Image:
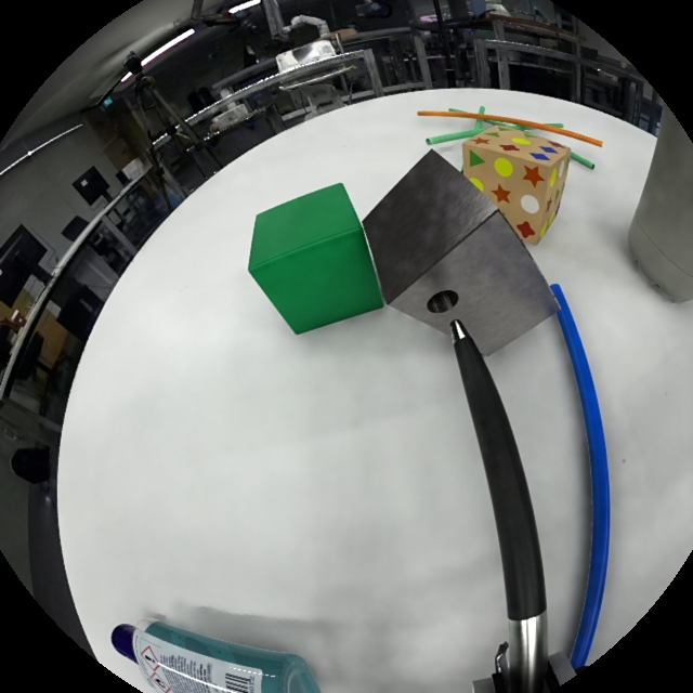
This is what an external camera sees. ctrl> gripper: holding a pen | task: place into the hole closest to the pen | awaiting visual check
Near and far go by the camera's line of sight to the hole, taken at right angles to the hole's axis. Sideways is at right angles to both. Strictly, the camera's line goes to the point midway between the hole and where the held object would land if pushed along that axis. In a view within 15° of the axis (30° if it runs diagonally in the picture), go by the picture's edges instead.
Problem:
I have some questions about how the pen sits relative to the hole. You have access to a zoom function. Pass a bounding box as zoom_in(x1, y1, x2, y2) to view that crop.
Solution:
zoom_in(380, 250, 540, 410)
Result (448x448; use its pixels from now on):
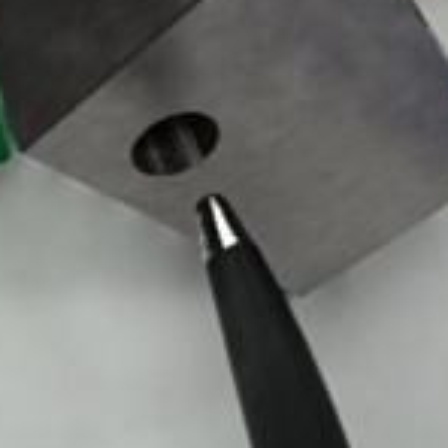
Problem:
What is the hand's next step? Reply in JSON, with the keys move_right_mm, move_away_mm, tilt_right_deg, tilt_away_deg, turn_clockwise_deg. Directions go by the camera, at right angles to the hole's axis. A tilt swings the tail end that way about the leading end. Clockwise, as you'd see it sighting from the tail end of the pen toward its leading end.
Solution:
{"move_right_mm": -0.9, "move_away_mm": -1.6, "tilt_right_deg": 0, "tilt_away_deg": 1, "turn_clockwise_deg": 0}
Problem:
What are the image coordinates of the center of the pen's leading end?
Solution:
(209, 201)
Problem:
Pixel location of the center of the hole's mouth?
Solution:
(175, 145)
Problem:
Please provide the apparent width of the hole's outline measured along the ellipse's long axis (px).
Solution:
94 px
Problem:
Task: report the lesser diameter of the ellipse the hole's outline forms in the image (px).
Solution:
57 px
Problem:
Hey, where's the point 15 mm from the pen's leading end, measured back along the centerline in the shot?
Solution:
(259, 331)
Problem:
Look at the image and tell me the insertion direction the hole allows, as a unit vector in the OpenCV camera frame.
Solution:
[-0.12, -0.83, 0.55]
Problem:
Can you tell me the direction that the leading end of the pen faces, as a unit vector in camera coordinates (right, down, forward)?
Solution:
[-0.11, -0.82, 0.56]
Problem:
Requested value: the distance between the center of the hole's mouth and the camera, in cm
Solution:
8.2 cm
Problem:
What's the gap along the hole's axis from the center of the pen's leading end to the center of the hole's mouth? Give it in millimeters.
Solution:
6.8 mm
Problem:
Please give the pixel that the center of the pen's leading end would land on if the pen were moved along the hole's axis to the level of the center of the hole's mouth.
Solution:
(187, 150)
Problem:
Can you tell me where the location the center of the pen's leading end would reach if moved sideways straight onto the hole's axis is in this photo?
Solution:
(197, 196)
